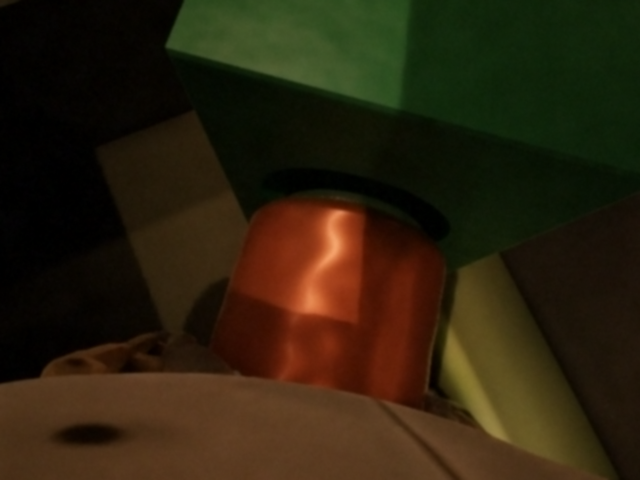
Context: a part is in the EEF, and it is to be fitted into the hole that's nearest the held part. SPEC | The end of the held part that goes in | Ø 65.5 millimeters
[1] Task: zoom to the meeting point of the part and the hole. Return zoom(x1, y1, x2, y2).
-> zoom(190, 90, 530, 430)
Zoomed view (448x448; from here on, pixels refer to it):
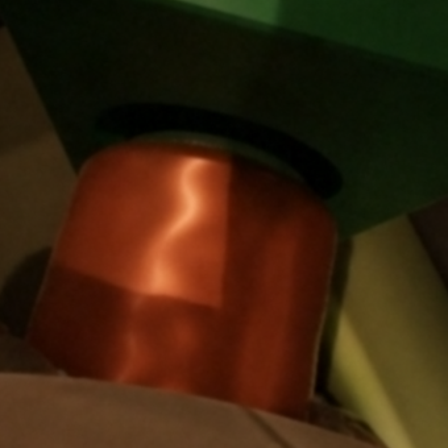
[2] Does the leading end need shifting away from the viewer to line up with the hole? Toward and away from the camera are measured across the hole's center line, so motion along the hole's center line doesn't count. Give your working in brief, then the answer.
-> Leading end at [212, 175], hole at [213, 162]
Gap along the axis ≈ 4.4 mm
Pushed straight in, it lands at [216, 159]
Its miss has a component of 3.5 px toward the viewer
Scale that way ≈ 1.19 px/mm
Offset = 3.5 / 1.19 = 2.9 mm
=> yes
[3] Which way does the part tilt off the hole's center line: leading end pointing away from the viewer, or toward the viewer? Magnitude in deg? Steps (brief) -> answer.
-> If it were straight, the part would be seen about 73° from end-on
It's seen about 68° from end-on
Its tail end leans 73 - 68 = 5° toward the viewer, so its leading end points away from the viewer
=> away, 5 degrees
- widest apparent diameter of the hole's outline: 258 px
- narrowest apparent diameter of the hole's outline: 81 px
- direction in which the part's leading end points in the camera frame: [0.25, -0.92, 0.31]
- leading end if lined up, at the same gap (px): [209, 177]
